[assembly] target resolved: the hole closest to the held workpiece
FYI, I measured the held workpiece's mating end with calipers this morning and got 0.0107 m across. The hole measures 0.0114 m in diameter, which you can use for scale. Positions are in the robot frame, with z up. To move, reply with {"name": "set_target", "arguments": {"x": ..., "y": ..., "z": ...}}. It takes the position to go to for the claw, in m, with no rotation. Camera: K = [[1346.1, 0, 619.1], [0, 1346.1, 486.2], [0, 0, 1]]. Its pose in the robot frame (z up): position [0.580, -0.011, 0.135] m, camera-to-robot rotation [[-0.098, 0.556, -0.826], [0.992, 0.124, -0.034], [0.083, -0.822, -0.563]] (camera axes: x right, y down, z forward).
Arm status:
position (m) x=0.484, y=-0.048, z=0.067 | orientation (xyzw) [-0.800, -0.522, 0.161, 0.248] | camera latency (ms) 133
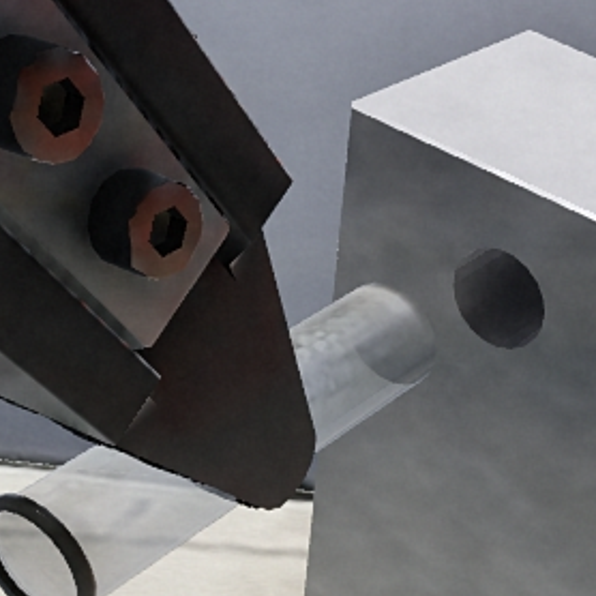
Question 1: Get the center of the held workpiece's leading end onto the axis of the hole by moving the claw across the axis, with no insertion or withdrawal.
{"name": "set_target", "arguments": {"x": 0.485, "y": -0.046, "z": 0.065}}
